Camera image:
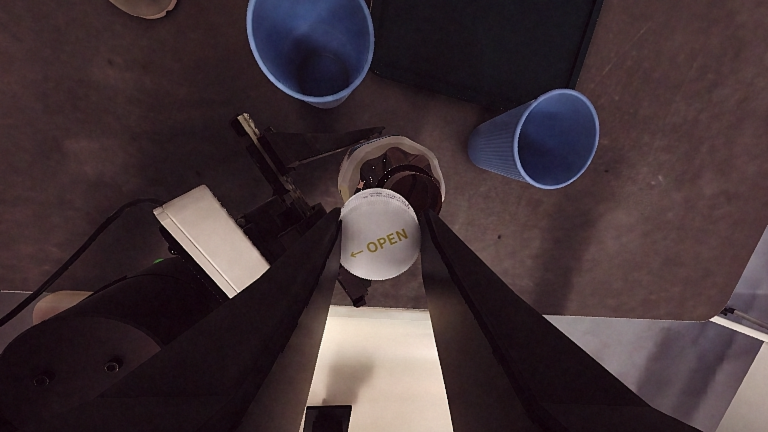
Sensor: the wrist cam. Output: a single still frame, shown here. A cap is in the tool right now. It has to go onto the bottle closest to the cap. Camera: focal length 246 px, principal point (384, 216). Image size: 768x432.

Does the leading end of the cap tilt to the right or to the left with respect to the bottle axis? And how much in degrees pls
right, 8°
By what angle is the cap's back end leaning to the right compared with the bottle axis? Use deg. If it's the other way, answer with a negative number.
-8
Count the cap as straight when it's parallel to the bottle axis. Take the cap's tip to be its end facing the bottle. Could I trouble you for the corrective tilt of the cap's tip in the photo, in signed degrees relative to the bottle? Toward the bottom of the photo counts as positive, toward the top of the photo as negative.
+7°
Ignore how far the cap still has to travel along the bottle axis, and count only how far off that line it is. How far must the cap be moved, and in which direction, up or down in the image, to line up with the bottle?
7 mm up
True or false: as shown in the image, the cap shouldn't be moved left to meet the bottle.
True
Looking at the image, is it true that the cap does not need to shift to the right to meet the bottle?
No
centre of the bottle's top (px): (414, 203)
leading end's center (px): (377, 225)
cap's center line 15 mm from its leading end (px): (377, 243)
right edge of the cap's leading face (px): (415, 225)
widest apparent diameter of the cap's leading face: 78 px
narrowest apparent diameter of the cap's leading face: 71 px
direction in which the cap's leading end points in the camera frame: [-0.03, -0.36, 0.93]
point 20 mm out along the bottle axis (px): (431, 214)
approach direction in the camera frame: [-0.17, -0.23, 0.96]
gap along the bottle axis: 6 mm
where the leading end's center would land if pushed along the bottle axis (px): (375, 221)
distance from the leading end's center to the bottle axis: 18 mm
